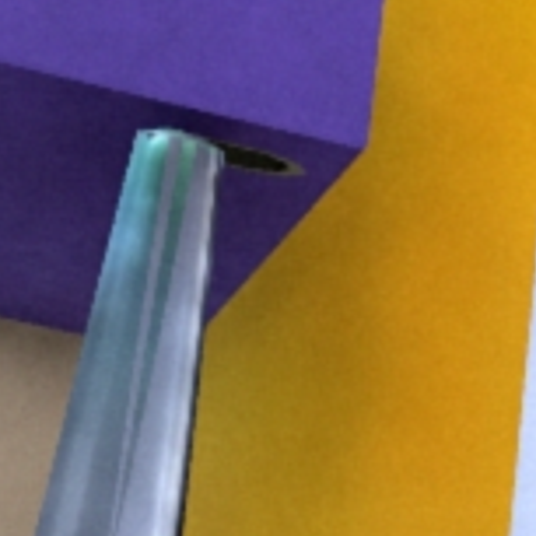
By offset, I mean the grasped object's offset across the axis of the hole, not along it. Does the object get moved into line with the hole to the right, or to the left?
right

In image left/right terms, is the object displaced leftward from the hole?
Yes

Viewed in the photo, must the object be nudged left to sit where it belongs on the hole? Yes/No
No

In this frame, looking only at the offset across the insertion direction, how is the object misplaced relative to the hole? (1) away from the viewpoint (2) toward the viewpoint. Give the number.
2

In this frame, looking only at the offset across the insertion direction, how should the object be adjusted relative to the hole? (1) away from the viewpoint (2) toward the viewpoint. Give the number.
1

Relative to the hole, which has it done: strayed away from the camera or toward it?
toward
